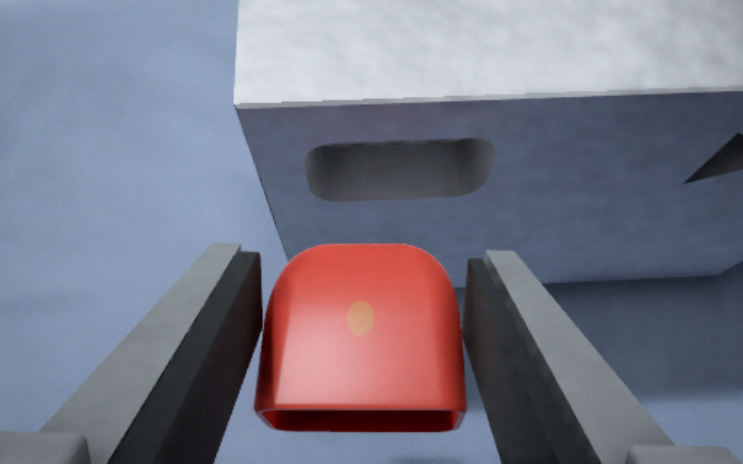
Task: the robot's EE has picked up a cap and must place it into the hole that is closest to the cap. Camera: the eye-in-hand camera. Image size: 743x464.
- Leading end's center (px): [364, 255]
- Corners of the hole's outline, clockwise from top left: [300, 144], [504, 136], [480, 195], [311, 202]
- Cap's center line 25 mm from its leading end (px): [361, 418]
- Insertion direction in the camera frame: [-0.05, -0.92, 0.40]
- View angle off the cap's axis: 63 degrees
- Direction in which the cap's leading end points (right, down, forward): [0.01, -0.87, 0.50]
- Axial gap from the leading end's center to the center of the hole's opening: 17.7 mm
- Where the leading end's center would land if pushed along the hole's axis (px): [359, 159]

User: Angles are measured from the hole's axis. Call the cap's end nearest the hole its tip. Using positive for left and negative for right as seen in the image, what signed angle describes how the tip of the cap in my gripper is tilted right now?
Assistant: -3°

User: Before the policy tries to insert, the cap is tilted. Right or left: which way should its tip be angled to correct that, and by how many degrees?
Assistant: Left, 3 degrees

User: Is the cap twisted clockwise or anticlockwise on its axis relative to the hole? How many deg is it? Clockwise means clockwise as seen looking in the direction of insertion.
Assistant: Anticlockwise, 3 degrees

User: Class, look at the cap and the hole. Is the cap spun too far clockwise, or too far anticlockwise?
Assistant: anticlockwise

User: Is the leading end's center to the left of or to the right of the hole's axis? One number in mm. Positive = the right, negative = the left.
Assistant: -6.8

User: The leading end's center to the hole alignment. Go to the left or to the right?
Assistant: Right

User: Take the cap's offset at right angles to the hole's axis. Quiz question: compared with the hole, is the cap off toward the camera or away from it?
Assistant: Toward it

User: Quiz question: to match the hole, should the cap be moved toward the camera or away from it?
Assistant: Away from it

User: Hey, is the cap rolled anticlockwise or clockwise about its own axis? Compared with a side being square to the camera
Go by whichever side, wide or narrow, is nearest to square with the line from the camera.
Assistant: Anticlockwise

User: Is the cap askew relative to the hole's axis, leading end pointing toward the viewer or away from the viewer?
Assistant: Away

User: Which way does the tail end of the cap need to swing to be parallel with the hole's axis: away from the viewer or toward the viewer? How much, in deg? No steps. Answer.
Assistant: Away, 7 degrees

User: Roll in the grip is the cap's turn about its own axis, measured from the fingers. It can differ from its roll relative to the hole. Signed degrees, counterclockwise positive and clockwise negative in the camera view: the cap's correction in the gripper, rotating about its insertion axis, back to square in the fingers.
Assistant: -4°

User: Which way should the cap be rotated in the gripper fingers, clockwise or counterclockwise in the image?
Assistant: Clockwise
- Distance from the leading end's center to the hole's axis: 8.8 mm
